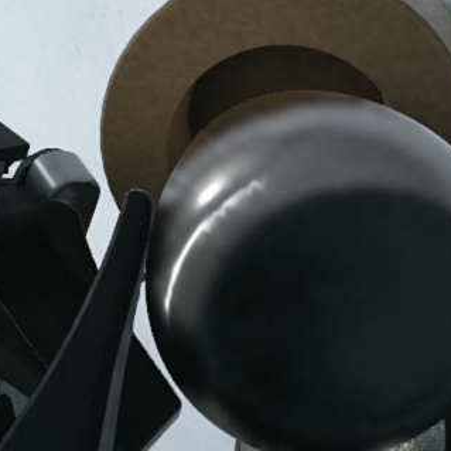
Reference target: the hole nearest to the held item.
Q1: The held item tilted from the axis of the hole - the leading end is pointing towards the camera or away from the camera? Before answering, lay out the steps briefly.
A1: Leading end at (287, 203)
50 mm back along its center line: (321, 270)
If it were straight, that would be at (282, 314)
The difference has a component of 41.1 px towards the camera
At about 3.67 px/mm, that's 41.1 / 3.67 = 11.2 mm
Its rear end leans asin(11.2 / 50) = 13° that way, so its leading end points away from the camera
=> Away

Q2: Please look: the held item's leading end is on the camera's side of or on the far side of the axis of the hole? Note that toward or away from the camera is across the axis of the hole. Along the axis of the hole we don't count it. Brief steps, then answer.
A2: Leading end at (287, 203), hole at (282, 164)
Gap along the axis ≈ 10.8 mm
Pushed straight in, it lands at (287, 187)
Its miss has a component of 23.4 px away from the camera
Scale that way ≈ 2.77 px/mm
Offset = 23.4 / 2.77 = 8.4 mm
=> Far side

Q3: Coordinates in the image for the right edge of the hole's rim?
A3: (401, 170)

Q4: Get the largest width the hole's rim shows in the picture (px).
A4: 236 px

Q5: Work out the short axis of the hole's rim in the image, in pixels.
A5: 215 px
